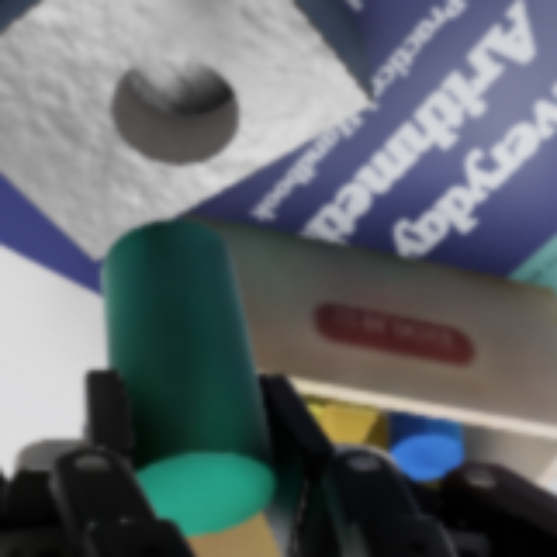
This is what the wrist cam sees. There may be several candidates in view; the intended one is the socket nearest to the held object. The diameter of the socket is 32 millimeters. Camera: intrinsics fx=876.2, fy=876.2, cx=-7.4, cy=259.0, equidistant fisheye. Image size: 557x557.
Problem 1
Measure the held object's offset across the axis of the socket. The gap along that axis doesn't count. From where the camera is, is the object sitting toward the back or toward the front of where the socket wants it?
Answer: back

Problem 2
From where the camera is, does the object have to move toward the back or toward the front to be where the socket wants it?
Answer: front

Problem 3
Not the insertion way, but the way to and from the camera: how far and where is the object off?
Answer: 16.7 mm too far from the camera

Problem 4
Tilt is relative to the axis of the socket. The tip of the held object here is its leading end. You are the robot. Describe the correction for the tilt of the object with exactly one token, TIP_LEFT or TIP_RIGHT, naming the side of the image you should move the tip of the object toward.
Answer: TIP_RIGHT

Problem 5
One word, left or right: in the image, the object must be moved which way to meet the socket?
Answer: left

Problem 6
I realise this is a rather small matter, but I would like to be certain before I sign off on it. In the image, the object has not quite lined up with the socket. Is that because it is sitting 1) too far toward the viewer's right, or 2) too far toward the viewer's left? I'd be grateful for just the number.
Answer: 1
